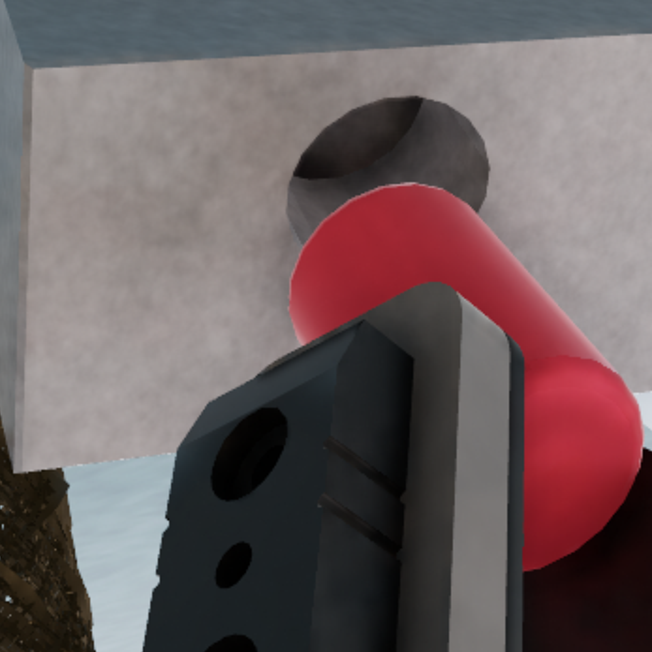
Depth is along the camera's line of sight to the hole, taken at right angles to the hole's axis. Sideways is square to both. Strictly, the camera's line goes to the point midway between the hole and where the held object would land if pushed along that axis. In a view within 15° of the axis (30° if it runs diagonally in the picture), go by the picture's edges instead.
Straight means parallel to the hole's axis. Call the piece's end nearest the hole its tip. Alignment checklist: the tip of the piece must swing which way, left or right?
right
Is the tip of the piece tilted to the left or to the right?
The tip is tilted to the left.
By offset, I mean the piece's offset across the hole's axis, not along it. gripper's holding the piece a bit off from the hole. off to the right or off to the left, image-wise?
to the left
